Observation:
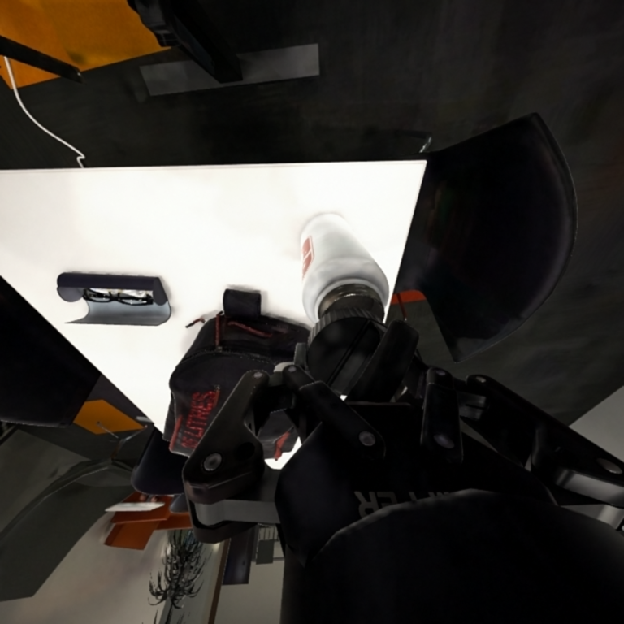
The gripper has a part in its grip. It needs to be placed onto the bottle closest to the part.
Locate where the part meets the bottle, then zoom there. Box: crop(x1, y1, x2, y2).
crop(250, 220, 490, 460)
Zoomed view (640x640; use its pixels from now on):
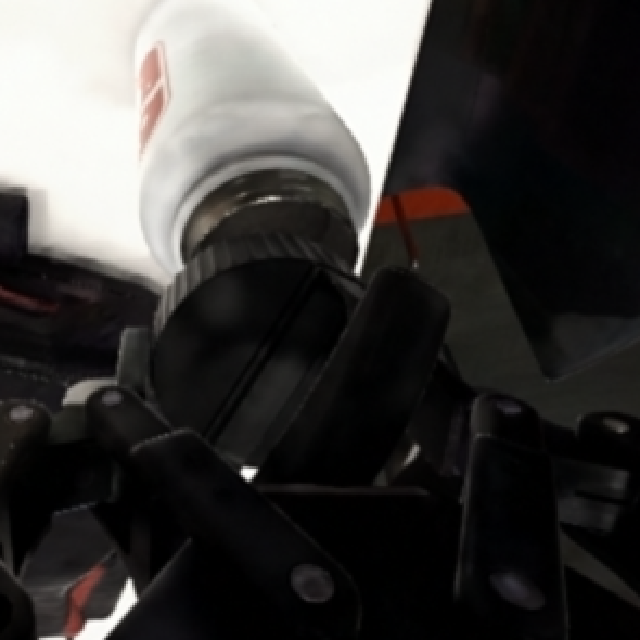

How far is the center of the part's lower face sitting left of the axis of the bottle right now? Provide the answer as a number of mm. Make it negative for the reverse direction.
+9.6

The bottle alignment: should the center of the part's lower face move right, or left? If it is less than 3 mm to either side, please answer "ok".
Right

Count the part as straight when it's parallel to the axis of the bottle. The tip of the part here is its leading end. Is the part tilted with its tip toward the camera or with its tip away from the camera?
It's tilted 17° with its tip away from the camera.

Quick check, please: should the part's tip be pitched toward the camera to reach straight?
Yes

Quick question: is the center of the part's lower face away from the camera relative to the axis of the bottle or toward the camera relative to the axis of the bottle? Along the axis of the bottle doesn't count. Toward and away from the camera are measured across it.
Away

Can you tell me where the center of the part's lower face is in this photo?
[260, 332]

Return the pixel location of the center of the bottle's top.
[273, 268]

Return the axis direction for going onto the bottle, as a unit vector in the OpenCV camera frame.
[-0.04, -0.60, 0.80]

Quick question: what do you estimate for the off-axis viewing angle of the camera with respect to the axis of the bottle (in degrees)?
42

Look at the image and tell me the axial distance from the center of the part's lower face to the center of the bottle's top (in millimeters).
19.3

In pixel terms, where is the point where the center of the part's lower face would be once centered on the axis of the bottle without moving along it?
[286, 308]

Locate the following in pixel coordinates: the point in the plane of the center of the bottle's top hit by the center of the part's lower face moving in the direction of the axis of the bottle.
[250, 291]
